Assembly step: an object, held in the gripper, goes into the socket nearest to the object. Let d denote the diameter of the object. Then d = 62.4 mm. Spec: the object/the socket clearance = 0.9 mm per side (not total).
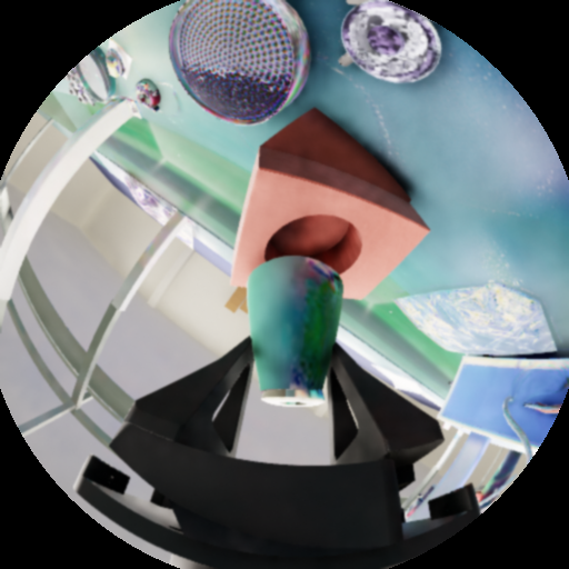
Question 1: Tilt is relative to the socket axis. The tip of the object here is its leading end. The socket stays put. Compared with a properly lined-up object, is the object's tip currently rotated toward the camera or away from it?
The tip is rotated 6° away from the camera.

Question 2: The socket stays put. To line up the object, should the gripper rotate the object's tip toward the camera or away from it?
Rotate the tip 6° toward the camera.

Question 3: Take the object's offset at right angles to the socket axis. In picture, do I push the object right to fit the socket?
Yes

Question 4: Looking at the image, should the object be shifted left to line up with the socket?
No

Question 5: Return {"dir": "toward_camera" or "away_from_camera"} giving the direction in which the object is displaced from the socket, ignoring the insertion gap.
{"dir": "away_from_camera"}

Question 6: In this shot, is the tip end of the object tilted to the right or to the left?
It's tilted to the right.
